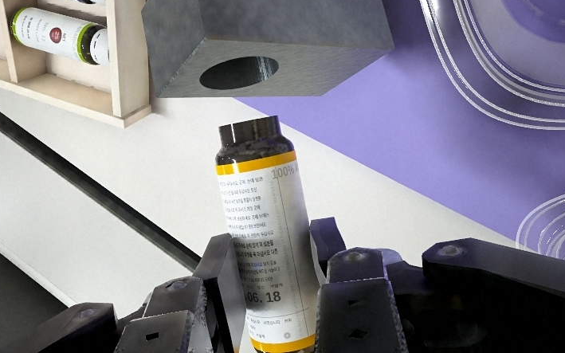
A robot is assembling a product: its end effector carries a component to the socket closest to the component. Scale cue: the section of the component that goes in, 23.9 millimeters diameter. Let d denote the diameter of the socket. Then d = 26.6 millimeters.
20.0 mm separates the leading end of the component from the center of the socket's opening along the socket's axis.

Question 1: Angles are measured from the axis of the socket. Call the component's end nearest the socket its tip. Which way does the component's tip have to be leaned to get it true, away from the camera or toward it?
Away
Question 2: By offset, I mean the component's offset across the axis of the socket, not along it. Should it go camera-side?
No.
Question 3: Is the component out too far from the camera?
No
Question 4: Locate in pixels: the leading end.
[248, 121]
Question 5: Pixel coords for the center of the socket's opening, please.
[239, 74]
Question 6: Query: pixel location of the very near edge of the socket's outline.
[236, 58]
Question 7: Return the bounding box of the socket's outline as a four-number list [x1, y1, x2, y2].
[199, 56, 278, 89]
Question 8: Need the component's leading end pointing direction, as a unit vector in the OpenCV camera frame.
[-0.19, -0.98, -0.07]
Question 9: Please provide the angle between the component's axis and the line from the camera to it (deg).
89.0°
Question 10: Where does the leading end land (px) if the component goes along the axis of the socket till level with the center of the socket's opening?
[234, 58]
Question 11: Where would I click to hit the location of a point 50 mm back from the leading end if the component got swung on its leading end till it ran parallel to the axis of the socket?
[284, 291]
